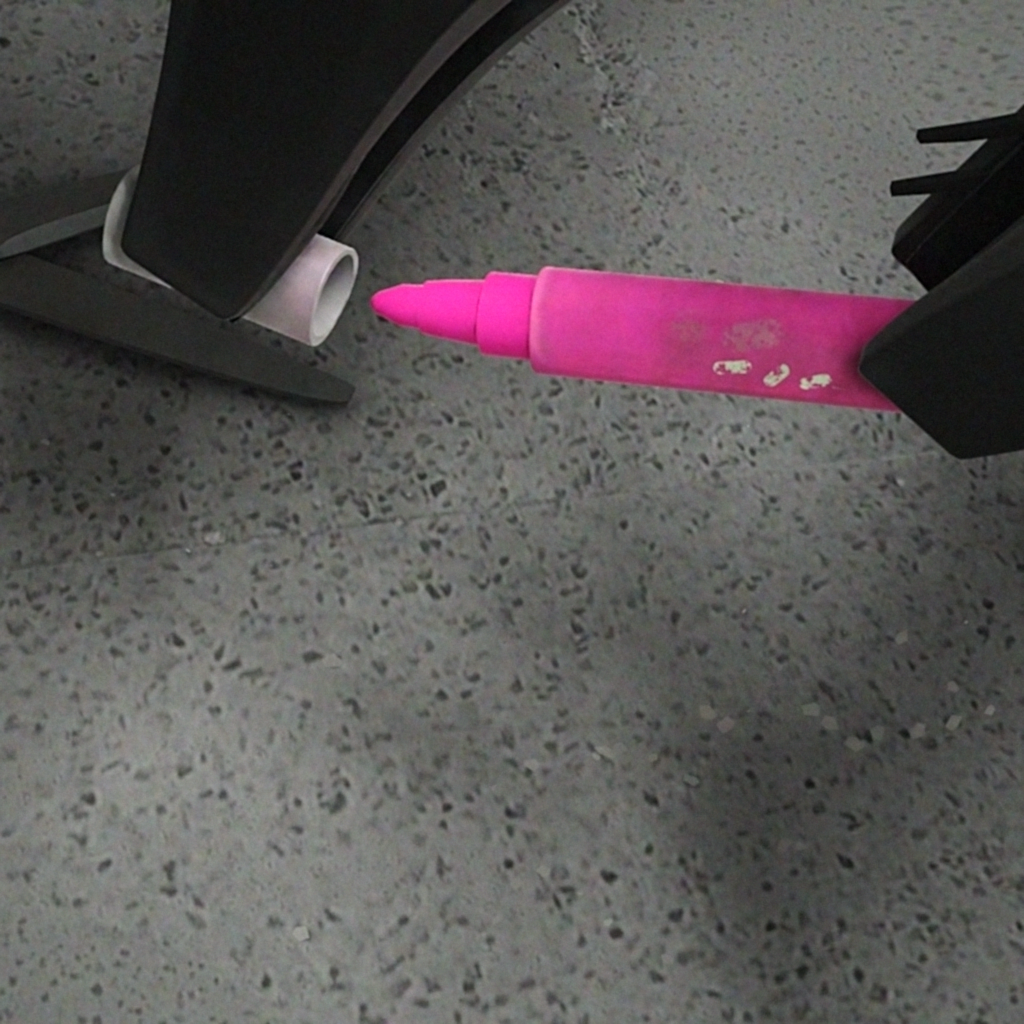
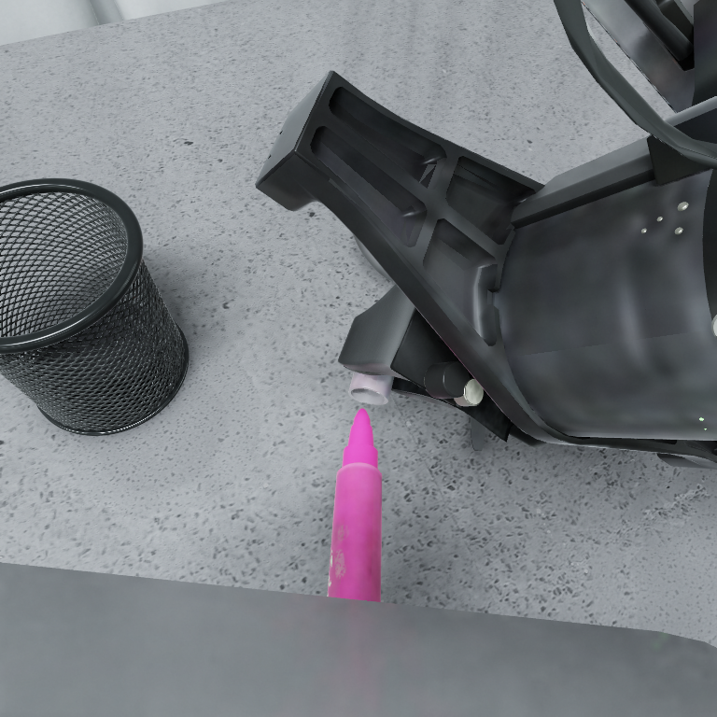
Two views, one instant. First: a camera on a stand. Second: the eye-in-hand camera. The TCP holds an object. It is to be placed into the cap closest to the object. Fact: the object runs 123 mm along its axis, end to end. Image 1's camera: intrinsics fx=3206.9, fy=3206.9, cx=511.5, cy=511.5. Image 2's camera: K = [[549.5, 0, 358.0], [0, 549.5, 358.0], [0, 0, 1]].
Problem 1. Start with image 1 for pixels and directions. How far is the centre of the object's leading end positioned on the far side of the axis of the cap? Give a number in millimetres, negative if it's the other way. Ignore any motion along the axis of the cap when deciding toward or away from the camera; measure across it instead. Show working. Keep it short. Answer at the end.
Image 1: leading end at (371, 302), cap at (333, 295)
Image 2: leading end at (362, 409), cap at (367, 396)
Let g be the gap along the axis, d the offset away from image 1's camera, and s the offset downward in image 1
s ≈ -1.1 mm
In image 1 it looks 5.3 mm out along the axis: 0.96 g + 0.29 d = 5.3
In image 2 it looks -0.6 mm across the axis (right is positive): 0.69 d - 0.72 s = -0.6
Solving: g = 6.1 mm, d = -2.0 mm
Final answer: -2.0
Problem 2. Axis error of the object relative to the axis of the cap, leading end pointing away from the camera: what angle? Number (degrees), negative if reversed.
2
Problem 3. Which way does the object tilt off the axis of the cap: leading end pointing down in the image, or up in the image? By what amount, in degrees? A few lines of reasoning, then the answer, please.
Leading end at (371, 302)
50 mm back along its center line: (718, 336)
If it were straight, that would be at (695, 434)
The difference has a component of 100.0 px up in the image
At about 7.29 px/mm, that's 100.0 / 7.29 = 13.7 mm
Its rear end leans asin(13.7 / 50) = 16° that way, so its leading end points down in the image
Final answer: down, 16°
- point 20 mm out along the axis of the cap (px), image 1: (460, 347)
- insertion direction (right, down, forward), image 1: [-0.90, -0.38, 0.21]
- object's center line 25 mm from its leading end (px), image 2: (359, 473)
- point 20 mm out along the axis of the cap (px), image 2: (354, 448)
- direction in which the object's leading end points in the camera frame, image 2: [0.04, -0.78, 0.62]
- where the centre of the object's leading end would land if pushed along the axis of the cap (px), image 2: (366, 393)
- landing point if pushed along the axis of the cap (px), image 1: (332, 286)
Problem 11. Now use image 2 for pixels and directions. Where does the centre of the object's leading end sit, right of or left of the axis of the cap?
left
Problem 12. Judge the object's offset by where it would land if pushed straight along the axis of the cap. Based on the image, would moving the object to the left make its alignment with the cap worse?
Yes
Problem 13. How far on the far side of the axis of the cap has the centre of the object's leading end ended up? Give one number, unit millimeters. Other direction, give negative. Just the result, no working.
-2.3
